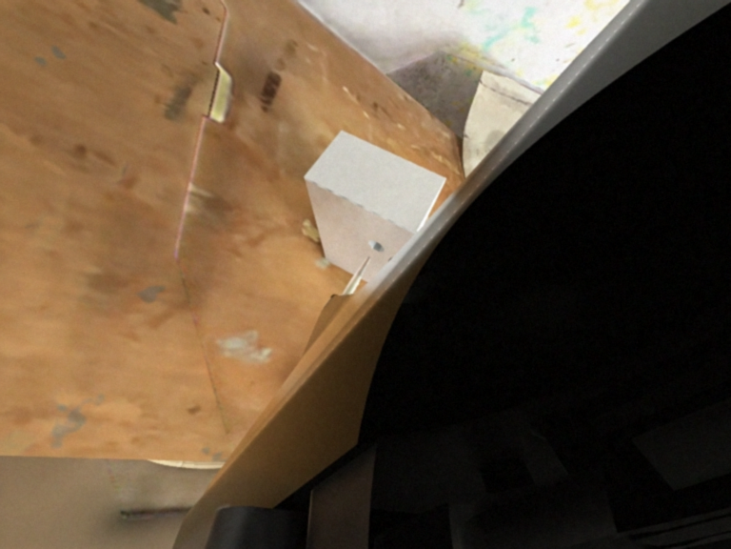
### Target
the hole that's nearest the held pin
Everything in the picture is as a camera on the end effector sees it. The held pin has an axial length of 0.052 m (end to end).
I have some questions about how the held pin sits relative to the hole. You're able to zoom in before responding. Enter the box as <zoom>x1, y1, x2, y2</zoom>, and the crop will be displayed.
<zoom>300, 210, 400, 310</zoom>
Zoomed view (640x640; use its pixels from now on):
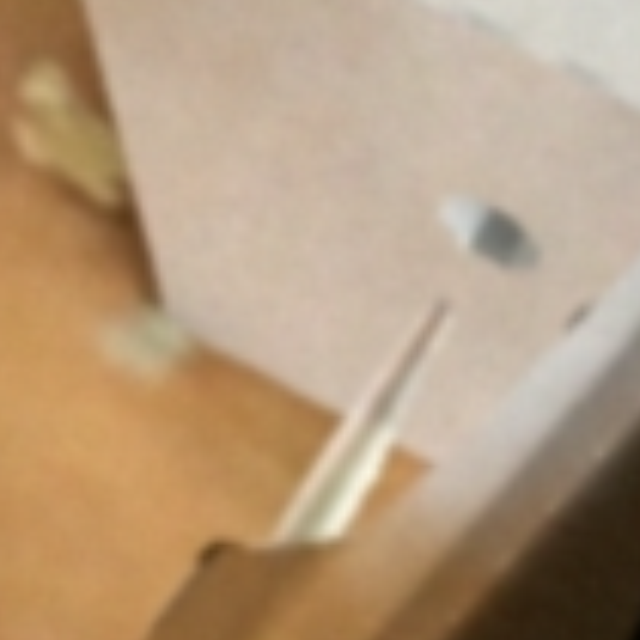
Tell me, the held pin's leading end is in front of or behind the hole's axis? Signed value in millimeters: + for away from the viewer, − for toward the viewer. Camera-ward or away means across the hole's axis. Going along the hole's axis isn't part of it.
-2
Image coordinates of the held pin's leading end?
(447, 299)
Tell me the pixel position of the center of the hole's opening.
(490, 234)
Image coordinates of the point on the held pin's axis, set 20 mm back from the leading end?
(322, 509)
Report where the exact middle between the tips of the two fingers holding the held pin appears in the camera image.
(300, 572)
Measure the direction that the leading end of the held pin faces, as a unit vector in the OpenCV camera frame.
[0.47, -0.81, 0.36]
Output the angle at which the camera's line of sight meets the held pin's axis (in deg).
65.2°
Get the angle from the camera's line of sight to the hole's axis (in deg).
65.0°
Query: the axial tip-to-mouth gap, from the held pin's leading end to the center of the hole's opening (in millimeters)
7 mm
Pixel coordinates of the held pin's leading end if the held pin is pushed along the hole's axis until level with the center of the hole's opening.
(491, 225)
